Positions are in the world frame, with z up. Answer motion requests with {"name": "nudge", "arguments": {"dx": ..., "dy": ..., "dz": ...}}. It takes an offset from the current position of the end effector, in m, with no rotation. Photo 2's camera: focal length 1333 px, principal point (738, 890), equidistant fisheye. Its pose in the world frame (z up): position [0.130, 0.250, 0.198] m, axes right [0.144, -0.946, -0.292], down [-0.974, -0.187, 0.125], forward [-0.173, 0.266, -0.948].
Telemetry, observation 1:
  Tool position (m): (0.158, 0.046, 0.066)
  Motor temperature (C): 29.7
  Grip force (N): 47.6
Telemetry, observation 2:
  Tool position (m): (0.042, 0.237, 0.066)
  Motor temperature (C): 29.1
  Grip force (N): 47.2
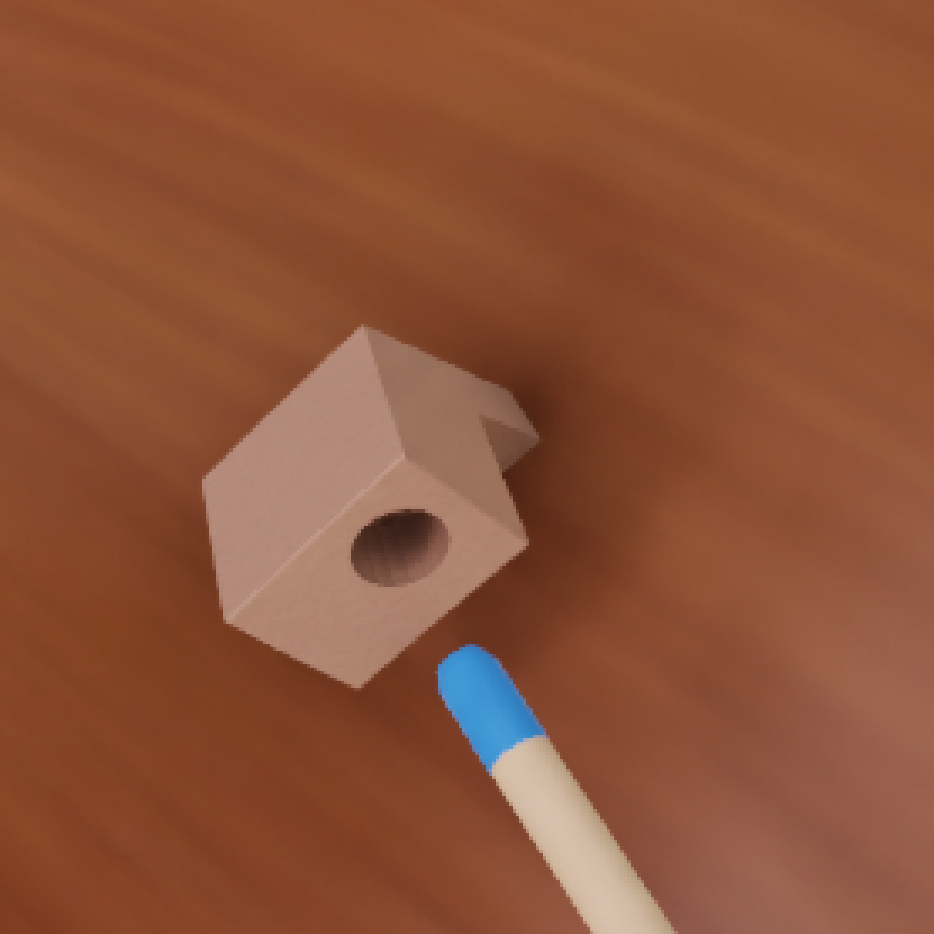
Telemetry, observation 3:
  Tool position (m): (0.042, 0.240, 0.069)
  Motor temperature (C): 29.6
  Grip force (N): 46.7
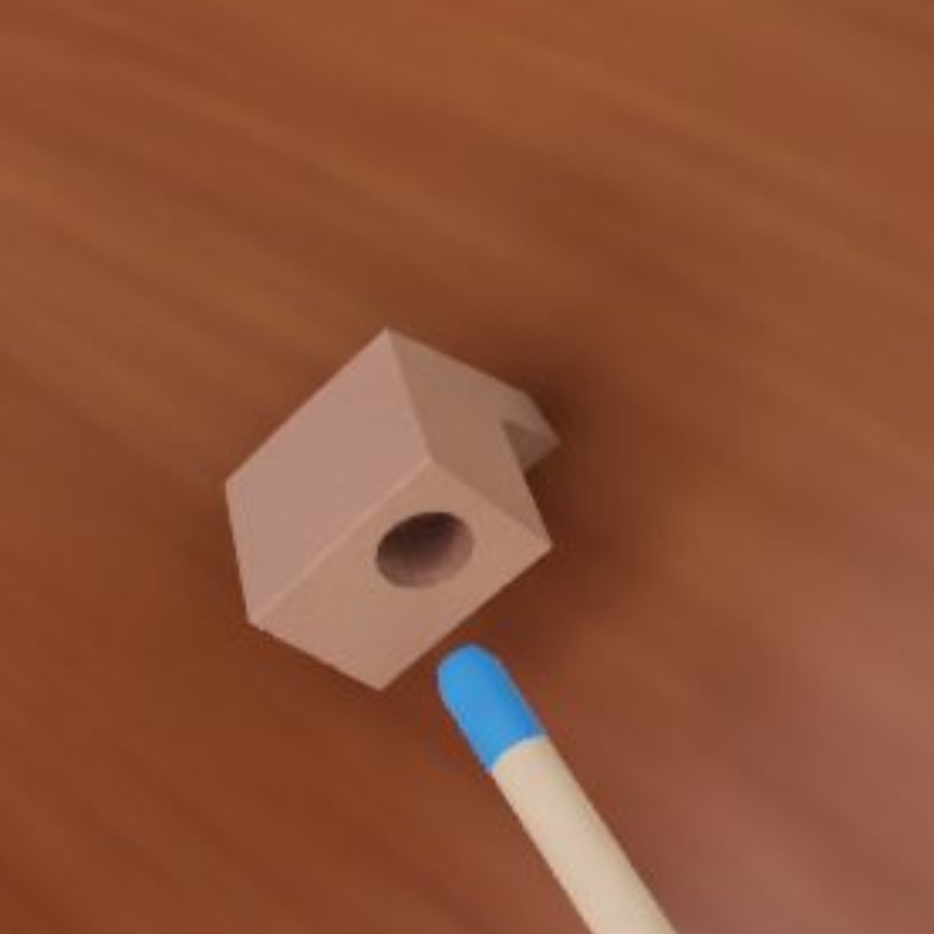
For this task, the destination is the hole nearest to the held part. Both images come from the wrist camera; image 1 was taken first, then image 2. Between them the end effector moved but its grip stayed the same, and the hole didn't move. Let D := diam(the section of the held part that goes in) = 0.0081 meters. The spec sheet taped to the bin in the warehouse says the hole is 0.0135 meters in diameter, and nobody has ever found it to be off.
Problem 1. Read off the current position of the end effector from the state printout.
(0.042, 0.240, 0.069)
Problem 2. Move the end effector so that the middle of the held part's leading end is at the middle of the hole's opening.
{"name": "nudge", "arguments": {"dx": 0.013, "dy": 0.014, "dz": -0.012}}
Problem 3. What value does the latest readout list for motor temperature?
29.6 C
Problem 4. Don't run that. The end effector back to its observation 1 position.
{"name": "nudge", "arguments": {"dx": 0.116, "dy": -0.194, "dz": -0.003}}
